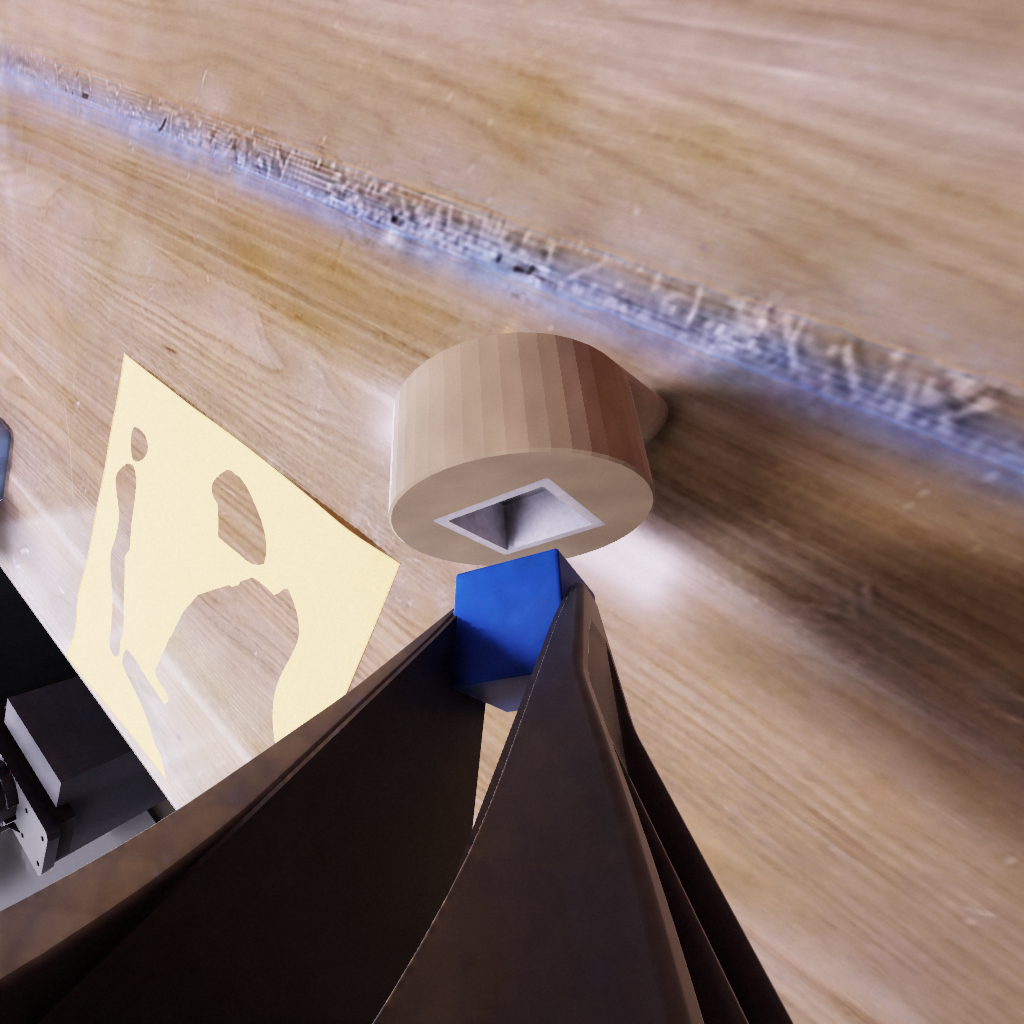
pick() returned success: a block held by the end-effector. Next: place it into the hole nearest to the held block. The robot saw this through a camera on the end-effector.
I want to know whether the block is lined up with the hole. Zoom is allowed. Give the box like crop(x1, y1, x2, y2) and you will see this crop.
crop(370, 360, 760, 750)
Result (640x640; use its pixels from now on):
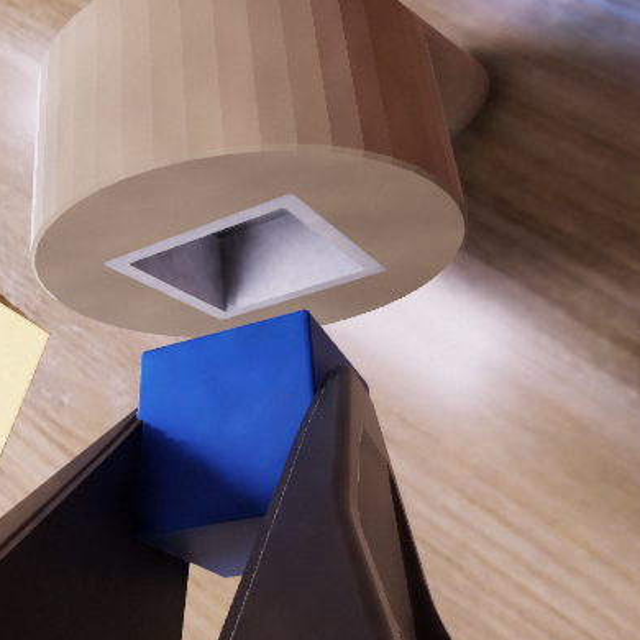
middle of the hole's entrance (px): [250, 267]
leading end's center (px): [259, 367]
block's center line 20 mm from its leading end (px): [264, 505]
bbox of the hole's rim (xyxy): [127, 207, 365, 312]
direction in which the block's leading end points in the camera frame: [-0.02, -0.81, 0.59]
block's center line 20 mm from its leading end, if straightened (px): [272, 511]
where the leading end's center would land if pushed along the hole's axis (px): [248, 254]
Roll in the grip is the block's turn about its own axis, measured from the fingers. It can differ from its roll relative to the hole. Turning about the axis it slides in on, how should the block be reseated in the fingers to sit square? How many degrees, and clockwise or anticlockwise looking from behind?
3 degrees clockwise
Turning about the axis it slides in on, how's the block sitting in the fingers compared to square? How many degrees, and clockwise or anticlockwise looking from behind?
3 degrees anticlockwise
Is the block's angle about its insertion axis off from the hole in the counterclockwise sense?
No.
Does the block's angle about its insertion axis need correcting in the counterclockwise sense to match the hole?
Yes.
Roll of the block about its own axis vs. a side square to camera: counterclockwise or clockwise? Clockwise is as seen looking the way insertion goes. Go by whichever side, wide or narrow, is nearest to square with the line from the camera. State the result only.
counterclockwise
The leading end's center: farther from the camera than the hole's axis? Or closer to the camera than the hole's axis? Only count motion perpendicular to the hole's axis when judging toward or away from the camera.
closer
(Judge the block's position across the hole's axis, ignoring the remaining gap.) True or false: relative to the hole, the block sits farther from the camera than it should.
False
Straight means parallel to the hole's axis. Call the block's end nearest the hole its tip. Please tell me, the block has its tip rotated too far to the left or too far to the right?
Too far to the right.
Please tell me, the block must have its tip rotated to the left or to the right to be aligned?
To the left.
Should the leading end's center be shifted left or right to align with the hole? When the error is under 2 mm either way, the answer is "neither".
neither
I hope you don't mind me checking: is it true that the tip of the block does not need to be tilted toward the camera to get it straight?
No
